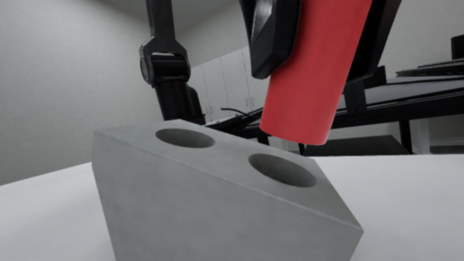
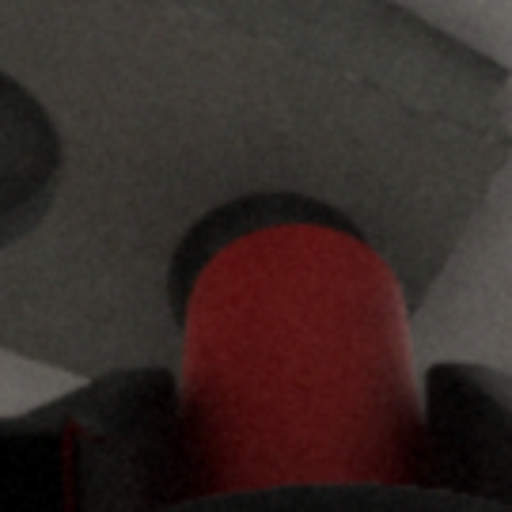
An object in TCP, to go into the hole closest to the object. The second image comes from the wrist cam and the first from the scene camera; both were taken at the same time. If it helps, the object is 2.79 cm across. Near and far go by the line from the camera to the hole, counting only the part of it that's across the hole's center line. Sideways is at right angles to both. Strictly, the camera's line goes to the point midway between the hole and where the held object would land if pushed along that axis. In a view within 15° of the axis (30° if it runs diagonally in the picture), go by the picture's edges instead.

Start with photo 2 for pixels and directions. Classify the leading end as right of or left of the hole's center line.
Right
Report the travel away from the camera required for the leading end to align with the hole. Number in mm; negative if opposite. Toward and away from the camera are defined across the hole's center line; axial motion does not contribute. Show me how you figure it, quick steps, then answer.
Photo 2: leading end at [296, 315], hole at [272, 284]
Photo 1: leading end at [290, 134], hole at [280, 167]
Let g be the gap along the axis, d the offset away from photo 2's camera, and s the offset to the right in photo 2
s ≈ 2.6 mm
In photo 2 it looks 4.3 mm out along the axis: 0.53 g + 0.85 d - 0.01 s = 4.3
In photo 1 it looks 15.2 mm out along the axis: 0.94 g - 0.26 d + 0.21 s = 15.2
Solving: g = 14.5 mm, d = -3.9 mm
=> 3.9
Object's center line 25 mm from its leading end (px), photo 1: [306, 75]
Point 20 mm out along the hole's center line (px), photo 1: [295, 123]
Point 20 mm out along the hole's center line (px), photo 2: [282, 369]
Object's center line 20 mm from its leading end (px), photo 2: [299, 414]
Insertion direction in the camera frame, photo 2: [-0.10, -0.41, 0.91]
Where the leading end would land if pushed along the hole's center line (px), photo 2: [287, 257]
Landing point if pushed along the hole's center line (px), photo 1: [280, 163]
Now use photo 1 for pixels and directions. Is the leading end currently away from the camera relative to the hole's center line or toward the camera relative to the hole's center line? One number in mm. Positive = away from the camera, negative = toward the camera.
4.7
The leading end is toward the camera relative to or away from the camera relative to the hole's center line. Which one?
Away
